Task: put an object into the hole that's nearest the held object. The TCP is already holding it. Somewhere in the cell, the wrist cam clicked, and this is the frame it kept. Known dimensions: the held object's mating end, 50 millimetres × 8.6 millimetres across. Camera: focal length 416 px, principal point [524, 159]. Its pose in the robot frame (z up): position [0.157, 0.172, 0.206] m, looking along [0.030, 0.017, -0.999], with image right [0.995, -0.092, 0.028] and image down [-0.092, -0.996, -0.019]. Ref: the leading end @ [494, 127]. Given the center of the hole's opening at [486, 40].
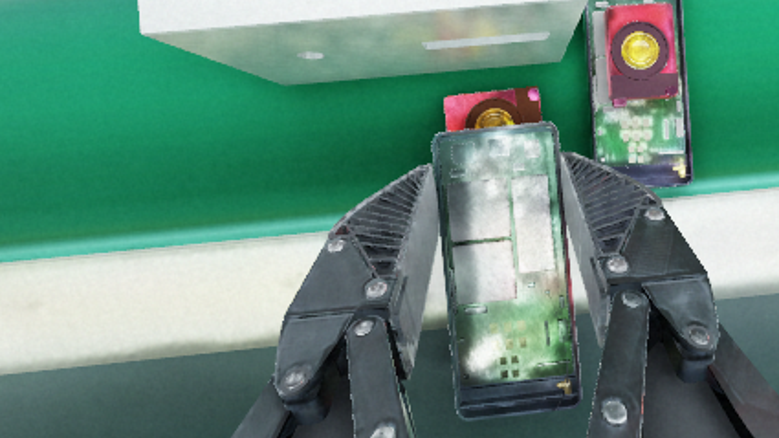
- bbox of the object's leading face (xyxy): [435, 121, 553, 133]
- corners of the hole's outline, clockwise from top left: [420, 42], [549, 31], [547, 39], [426, 49]
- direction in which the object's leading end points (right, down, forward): [-0.10, -0.99, 0.00]
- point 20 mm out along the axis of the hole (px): [490, 89]
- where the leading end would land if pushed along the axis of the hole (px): [486, 38]
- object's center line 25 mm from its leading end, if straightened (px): [500, 189]
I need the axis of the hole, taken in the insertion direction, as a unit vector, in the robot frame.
[0.00, 1.00, 0.00]
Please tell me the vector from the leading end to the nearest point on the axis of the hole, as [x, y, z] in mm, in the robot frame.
[-0.3, 0.0, -3.6]
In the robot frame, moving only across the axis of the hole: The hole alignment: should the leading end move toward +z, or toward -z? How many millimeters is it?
Hard to tell from this view: somewhere between 9.0 mm -z and 2.0 mm +z. I'd look again from closer, or from another side.
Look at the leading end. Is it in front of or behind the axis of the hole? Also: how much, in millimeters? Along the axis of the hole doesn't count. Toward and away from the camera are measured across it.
Hard to tell from this view: somewhere between 10.0 mm in front and 1.0 mm behind. A closer look or another angle would help.
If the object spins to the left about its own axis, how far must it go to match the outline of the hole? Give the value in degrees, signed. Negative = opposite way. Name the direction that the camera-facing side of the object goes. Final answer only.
0
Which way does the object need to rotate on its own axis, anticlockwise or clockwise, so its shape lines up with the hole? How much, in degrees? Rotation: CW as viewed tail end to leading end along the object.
0°
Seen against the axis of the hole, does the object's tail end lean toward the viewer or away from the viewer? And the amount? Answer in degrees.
1° away
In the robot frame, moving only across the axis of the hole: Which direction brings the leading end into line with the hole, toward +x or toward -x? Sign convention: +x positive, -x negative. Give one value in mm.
-0.3
